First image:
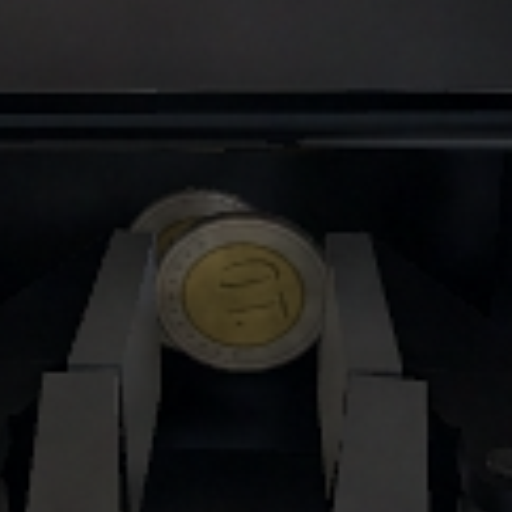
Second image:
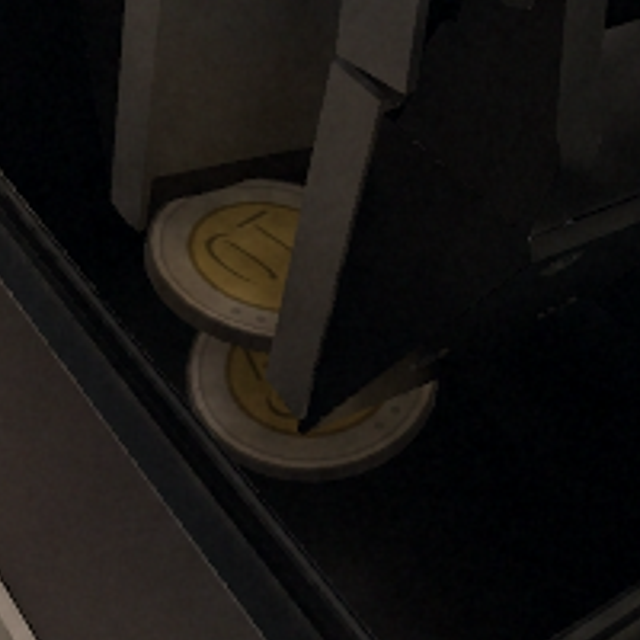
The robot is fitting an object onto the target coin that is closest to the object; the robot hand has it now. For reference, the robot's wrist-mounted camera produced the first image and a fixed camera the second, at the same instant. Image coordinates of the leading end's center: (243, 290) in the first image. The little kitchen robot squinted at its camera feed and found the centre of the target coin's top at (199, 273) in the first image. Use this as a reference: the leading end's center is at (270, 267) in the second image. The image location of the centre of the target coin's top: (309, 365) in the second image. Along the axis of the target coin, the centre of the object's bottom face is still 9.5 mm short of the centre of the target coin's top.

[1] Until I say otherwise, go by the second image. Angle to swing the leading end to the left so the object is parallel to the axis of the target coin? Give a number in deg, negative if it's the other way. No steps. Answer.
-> -15.2

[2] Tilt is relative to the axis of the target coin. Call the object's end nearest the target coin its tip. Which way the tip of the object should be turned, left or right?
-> It should be turned to the right.

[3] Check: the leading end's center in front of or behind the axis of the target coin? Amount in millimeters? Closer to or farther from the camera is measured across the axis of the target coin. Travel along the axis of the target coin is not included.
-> 6.2 mm behind

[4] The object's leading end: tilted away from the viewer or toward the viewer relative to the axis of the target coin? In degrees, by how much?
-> 10.0 degrees toward

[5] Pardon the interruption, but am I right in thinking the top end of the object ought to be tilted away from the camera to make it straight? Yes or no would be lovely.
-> No

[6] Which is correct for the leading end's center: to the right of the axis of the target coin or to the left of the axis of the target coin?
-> Left

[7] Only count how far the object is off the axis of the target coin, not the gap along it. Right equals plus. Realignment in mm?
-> 3.3 mm
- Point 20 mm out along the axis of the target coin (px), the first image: (189, 305)
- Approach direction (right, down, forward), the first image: [0.07, -0.23, 0.97]
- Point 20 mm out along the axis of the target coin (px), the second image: (302, 243)
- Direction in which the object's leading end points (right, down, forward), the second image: [-0.08, 0.71, 0.70]
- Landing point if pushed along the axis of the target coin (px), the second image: (275, 322)
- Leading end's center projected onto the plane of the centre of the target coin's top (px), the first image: (244, 276)
